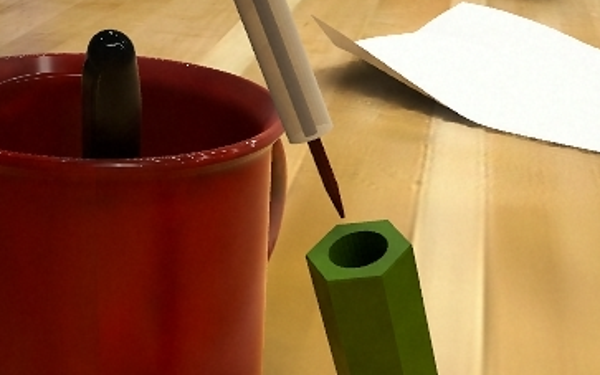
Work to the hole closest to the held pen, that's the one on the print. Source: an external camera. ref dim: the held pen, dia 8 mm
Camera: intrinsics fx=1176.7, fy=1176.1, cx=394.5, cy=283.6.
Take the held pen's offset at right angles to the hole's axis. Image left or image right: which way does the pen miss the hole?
Image left
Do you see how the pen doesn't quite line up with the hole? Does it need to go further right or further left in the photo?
It needs to go further right.
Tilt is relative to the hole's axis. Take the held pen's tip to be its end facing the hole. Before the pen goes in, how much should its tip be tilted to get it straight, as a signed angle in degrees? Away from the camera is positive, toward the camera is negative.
+15°
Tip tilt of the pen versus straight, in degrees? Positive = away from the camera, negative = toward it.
-15°
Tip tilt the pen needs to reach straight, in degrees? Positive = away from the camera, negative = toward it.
+15°
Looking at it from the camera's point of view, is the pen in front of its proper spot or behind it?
behind
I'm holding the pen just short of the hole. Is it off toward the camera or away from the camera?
It's off away from the camera.
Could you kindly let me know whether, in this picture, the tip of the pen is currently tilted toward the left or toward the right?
The tip is tilted toward the right.
